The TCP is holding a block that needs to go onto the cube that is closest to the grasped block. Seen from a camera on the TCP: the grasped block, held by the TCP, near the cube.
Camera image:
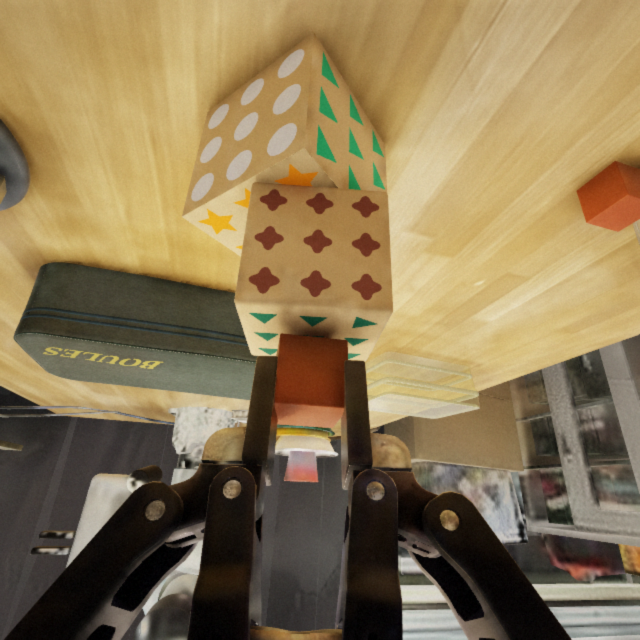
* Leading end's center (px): (309, 351)
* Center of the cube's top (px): (311, 338)
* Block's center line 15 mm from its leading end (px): (307, 388)
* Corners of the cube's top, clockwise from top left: (233, 303), (393, 313), (366, 363), (250, 356)
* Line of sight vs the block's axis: 63.9 degrees
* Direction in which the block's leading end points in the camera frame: [0.02, -0.86, 0.51]
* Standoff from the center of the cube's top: 6.0 mm
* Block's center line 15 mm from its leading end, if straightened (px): (306, 389)
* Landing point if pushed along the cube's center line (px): (310, 337)

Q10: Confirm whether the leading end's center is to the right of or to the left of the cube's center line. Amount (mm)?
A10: 0.4 mm left

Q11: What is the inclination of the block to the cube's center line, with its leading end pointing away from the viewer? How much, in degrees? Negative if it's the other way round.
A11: 6.3

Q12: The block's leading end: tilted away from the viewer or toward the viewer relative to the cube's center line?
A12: Away

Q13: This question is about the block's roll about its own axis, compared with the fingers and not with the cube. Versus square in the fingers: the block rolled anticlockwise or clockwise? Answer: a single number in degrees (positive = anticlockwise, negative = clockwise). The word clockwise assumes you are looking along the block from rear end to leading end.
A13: -8.3

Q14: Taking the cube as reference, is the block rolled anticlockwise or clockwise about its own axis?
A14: Clockwise

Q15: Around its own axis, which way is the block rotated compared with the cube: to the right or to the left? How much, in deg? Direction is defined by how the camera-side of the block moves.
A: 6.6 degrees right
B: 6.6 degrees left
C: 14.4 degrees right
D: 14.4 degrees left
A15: A

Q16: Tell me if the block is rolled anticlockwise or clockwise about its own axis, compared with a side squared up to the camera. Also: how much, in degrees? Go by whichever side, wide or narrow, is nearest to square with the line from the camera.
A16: 7.8 degrees clockwise

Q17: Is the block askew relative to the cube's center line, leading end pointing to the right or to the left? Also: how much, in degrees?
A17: 1.0 degrees left

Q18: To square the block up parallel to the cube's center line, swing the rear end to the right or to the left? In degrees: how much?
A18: 1.0 degrees left
